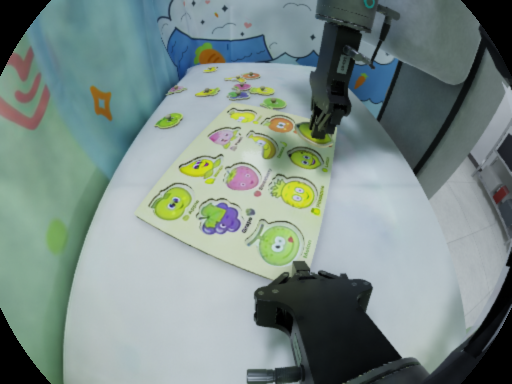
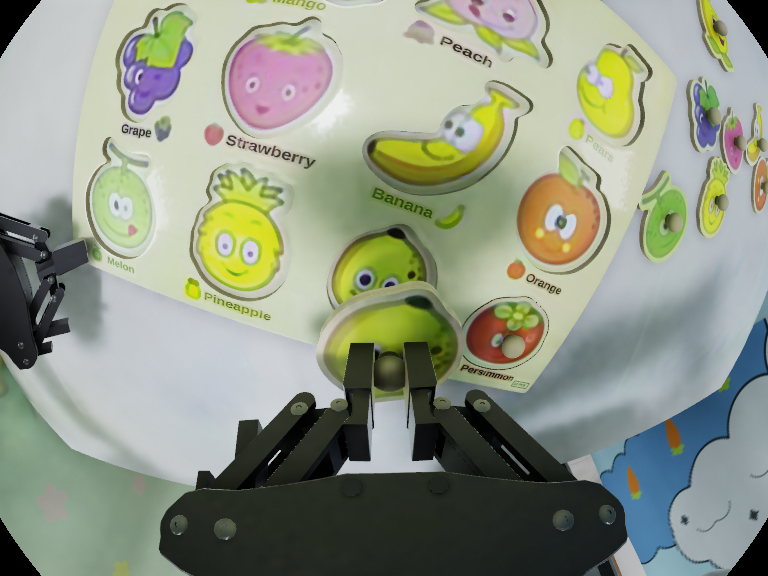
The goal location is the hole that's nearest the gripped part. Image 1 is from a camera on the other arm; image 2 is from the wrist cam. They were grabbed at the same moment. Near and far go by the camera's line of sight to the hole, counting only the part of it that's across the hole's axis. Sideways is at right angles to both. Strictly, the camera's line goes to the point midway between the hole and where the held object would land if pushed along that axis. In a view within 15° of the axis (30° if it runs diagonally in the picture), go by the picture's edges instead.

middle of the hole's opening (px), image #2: [383, 286]
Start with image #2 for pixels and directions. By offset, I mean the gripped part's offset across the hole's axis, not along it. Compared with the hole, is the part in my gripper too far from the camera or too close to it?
It's too far from the camera.
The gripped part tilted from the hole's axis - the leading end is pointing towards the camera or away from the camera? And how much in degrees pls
towards, 9.0°
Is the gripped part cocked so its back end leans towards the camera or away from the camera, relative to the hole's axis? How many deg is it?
away, 9.0°
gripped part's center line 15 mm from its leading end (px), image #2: [390, 385]
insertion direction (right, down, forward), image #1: [-0.01, 0.60, 0.80]
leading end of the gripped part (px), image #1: [313, 135]
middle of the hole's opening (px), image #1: [305, 157]
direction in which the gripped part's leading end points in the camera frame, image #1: [-0.17, 0.55, 0.82]
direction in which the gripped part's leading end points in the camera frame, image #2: [-0.01, -0.58, 0.81]
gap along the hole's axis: 42.1 mm
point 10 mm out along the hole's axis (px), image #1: [307, 152]
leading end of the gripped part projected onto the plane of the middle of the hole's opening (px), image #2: [383, 292]
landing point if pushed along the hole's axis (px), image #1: [307, 157]
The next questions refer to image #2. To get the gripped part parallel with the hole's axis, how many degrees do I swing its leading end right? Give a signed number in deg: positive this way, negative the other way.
-3.8
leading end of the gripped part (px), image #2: [389, 349]
